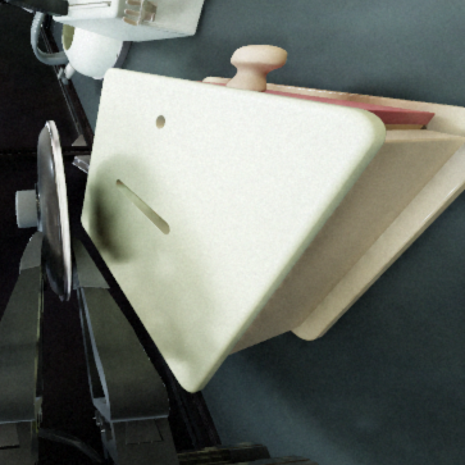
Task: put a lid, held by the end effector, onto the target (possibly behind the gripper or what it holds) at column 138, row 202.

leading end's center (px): (59, 206)
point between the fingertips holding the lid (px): (58, 247)
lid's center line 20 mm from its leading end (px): (32, 208)
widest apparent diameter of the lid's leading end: 163 px
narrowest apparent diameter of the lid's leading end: 16 px
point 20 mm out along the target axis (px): (111, 205)
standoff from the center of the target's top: 43.3 mm
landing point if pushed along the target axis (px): (112, 201)
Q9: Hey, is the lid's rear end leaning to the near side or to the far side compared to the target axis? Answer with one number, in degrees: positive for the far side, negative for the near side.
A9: 12
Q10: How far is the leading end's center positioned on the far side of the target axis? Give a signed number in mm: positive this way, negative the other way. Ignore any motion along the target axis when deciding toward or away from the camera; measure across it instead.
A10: 32.0
